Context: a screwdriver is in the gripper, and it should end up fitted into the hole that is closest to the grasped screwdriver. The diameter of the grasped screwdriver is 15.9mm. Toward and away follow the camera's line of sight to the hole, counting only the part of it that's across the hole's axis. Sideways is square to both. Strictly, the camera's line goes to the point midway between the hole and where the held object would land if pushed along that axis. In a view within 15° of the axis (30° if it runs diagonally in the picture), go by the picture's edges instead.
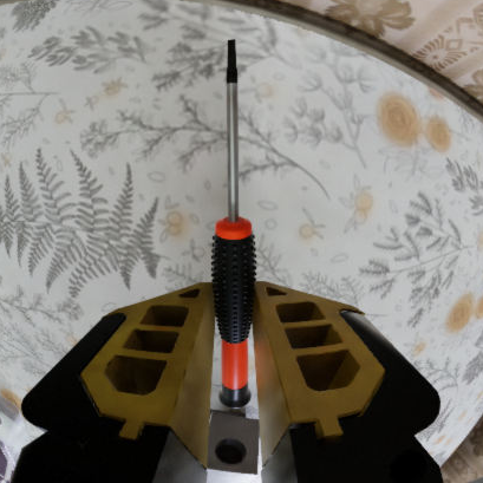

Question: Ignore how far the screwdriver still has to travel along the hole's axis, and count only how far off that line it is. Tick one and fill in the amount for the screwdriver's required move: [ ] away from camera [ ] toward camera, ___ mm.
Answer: Toward camera, 14.3 mm
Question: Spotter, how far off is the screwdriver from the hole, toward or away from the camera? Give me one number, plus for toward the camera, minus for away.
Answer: -14.3 mm
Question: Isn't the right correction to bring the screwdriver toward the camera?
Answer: Yes
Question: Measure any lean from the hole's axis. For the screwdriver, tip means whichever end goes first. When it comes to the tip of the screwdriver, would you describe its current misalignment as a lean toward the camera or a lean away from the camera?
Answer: Away
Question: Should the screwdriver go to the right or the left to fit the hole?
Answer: It should go to the right.
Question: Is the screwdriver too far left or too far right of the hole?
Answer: left
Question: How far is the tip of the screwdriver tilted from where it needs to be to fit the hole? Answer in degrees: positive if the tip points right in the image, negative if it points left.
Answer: +9°
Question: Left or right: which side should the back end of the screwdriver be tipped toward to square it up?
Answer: Right
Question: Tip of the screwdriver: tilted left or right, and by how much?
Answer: Right by 9°
